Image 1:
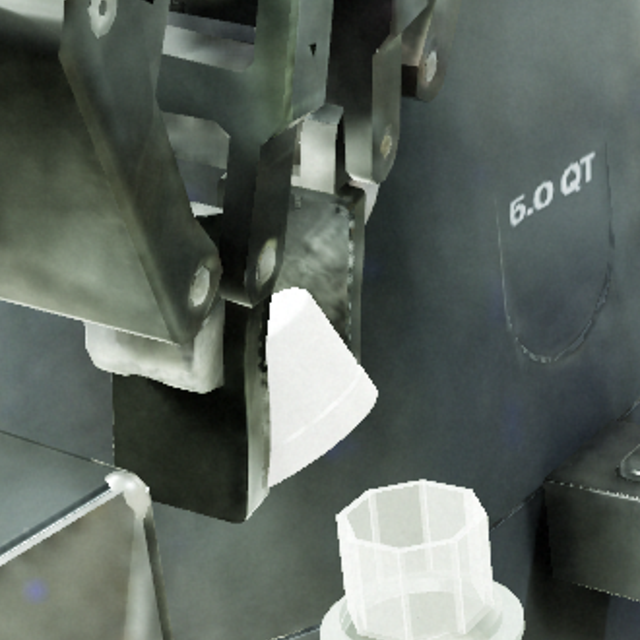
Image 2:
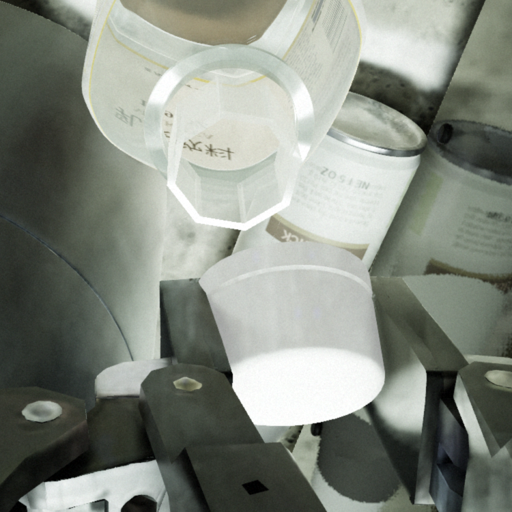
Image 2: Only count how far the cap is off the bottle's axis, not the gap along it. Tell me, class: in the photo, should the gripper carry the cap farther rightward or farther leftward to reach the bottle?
It should carry it farther leftward.
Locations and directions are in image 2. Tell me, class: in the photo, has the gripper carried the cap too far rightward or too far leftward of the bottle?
It has carried it too far rightward.
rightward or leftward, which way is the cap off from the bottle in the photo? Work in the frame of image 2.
rightward
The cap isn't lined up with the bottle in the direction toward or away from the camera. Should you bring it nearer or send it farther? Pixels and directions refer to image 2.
Nearer
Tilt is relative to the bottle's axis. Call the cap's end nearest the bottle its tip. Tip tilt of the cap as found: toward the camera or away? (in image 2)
As found, the tip is tilted 28° toward the camera.
